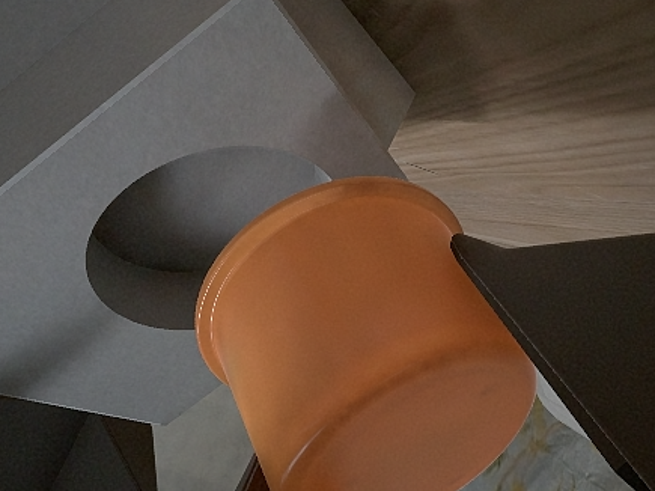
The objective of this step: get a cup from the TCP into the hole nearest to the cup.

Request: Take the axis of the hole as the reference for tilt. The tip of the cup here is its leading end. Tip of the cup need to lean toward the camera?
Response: Yes
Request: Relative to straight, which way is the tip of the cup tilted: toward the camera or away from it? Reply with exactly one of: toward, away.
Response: away
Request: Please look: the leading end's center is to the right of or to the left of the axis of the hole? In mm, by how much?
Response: 20.1 mm right
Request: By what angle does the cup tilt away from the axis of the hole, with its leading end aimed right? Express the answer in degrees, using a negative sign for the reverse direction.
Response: +1
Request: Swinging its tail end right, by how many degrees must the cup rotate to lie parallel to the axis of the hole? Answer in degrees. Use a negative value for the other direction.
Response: +1
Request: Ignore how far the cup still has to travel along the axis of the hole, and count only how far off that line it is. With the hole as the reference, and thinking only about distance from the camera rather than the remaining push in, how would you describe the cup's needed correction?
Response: Further from the camera
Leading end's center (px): (341, 297)
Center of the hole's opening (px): (228, 249)
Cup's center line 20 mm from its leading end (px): (377, 366)
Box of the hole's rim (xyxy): [86, 145, 343, 329]
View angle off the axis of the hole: 47°
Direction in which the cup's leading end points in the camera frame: [-0.39, -0.53, 0.75]
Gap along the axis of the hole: 31.4 mm
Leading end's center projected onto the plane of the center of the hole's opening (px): (295, 207)
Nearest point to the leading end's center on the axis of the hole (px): (262, 347)
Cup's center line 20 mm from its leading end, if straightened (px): (380, 374)
